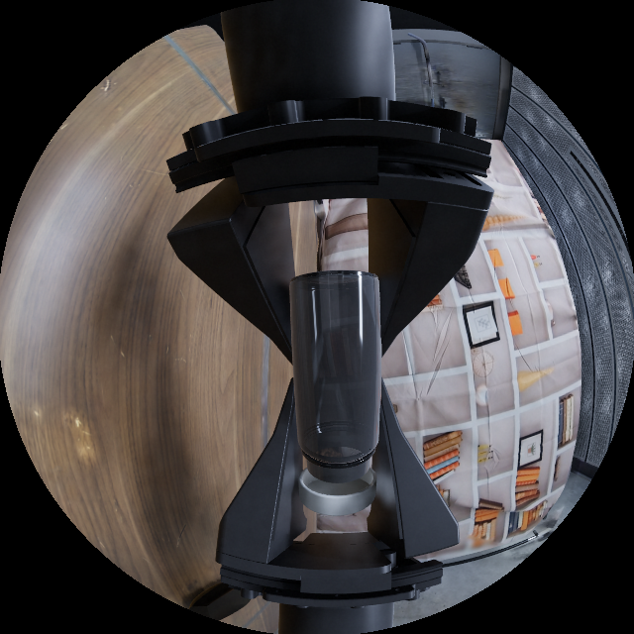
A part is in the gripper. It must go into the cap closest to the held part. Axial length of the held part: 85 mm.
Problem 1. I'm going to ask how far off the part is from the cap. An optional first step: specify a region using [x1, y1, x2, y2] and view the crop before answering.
[150, 170, 510, 530]
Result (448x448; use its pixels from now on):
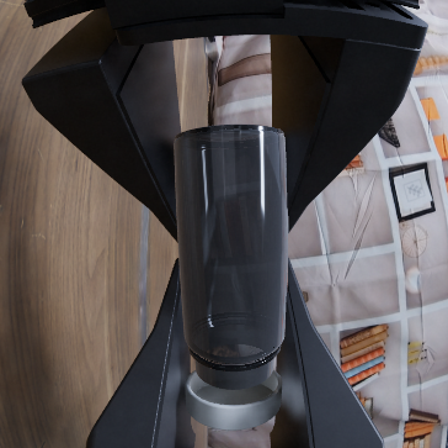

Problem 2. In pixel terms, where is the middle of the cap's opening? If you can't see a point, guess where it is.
[233, 380]

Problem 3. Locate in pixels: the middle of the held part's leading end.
[234, 364]

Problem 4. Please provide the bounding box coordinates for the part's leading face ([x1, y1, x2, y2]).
[195, 344, 274, 389]

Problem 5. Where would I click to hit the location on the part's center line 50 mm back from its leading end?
[233, 241]

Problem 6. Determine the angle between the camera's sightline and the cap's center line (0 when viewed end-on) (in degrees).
59°

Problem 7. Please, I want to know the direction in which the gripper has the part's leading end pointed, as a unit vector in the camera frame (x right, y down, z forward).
[0.04, 1.00, 0.00]

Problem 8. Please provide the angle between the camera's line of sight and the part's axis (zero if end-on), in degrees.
52°

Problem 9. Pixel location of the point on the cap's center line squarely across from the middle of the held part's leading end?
[233, 372]

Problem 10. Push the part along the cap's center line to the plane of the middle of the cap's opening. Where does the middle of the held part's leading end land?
[234, 372]

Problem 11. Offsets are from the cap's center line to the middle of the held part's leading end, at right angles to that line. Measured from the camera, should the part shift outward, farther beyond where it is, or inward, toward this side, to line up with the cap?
Inward

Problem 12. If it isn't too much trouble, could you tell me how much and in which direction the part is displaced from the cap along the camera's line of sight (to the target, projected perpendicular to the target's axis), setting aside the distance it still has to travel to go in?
6.6 mm away from the camera

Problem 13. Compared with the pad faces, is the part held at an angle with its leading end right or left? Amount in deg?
0°

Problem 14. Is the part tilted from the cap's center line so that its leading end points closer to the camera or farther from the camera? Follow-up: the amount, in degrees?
Farther, 11°
